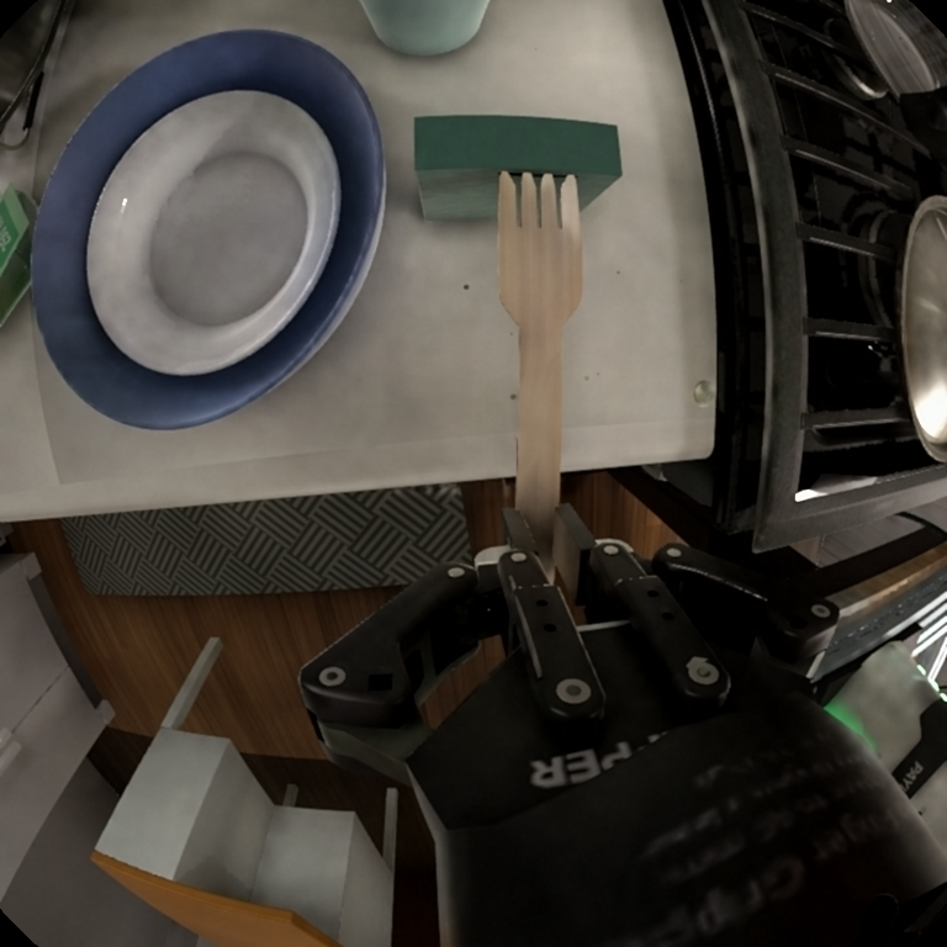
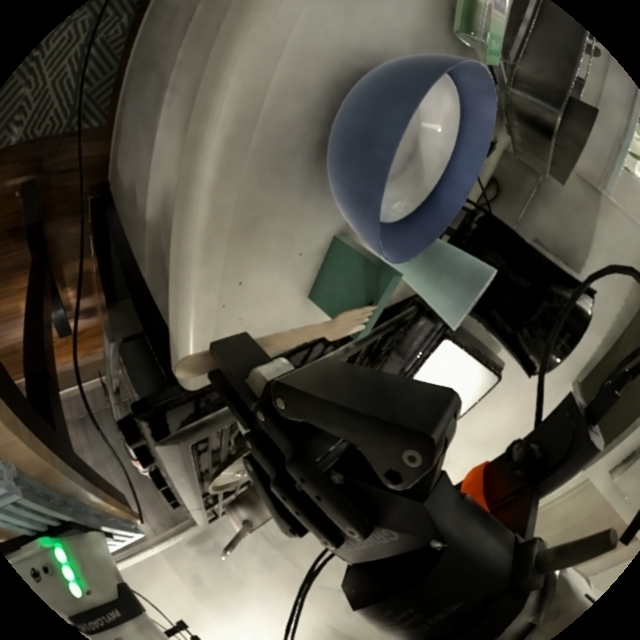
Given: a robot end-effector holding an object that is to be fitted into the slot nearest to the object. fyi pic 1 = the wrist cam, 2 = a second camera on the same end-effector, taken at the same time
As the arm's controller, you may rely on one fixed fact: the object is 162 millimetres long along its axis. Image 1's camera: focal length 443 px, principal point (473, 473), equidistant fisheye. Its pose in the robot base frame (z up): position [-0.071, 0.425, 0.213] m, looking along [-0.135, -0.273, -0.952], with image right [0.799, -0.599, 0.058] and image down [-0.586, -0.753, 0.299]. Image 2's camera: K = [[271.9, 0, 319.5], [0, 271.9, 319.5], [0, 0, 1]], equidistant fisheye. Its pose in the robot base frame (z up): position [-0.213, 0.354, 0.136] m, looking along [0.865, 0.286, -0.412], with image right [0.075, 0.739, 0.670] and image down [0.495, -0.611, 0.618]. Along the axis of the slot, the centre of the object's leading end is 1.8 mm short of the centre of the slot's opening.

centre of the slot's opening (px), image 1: (537, 175)
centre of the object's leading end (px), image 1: (537, 173)
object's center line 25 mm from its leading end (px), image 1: (539, 243)
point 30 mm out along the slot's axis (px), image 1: (542, 255)
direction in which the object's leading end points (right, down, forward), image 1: [-0.02, -0.93, -0.37]
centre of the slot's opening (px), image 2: (364, 312)
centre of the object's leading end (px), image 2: (370, 316)
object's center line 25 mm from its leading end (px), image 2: (352, 321)
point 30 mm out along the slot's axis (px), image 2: (344, 320)
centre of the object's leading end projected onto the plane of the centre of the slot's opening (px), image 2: (371, 316)
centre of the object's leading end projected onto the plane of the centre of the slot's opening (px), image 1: (537, 168)
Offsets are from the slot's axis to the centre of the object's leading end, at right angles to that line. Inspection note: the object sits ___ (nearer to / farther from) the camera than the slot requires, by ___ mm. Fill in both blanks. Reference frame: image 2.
Nearer to, 5 mm
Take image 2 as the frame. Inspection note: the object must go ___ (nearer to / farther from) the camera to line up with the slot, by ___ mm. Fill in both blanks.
Farther from, 5 mm
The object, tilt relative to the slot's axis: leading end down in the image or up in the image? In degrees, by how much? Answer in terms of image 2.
4° down
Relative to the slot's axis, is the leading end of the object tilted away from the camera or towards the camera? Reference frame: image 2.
towards
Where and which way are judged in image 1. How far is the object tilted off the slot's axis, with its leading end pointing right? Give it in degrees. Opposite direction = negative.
1
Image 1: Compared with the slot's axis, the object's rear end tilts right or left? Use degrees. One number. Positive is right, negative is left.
-1
